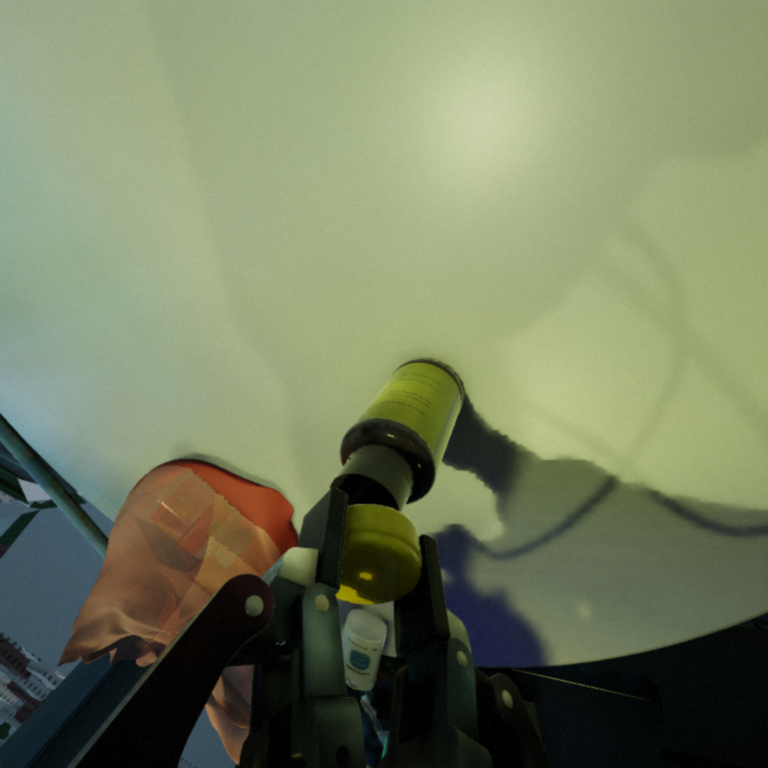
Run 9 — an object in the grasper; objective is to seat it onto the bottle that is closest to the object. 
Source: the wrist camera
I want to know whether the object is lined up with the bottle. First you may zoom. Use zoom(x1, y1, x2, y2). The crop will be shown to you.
zoom(280, 440, 450, 610)
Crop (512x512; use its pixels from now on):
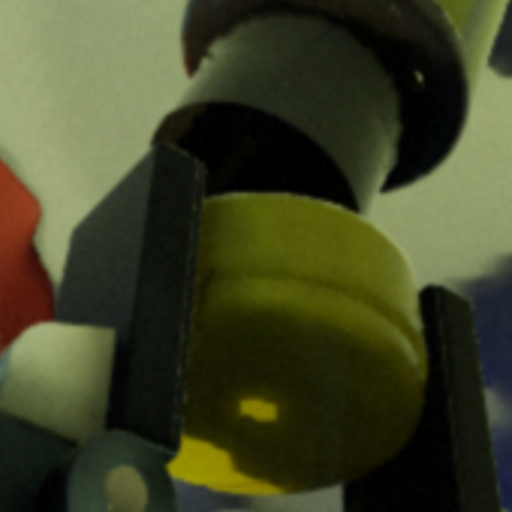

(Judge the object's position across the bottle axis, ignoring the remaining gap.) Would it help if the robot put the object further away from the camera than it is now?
No

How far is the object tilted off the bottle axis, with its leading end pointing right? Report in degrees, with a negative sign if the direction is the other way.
-19

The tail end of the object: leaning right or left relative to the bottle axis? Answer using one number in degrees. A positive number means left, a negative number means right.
-19

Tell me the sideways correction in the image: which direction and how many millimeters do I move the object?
Left, 8.3 mm

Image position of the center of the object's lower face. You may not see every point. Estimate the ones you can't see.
[267, 295]

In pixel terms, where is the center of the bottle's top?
[251, 194]

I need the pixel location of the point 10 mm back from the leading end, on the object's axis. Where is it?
[263, 365]

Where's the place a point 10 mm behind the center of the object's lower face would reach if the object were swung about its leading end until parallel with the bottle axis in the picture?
[237, 358]
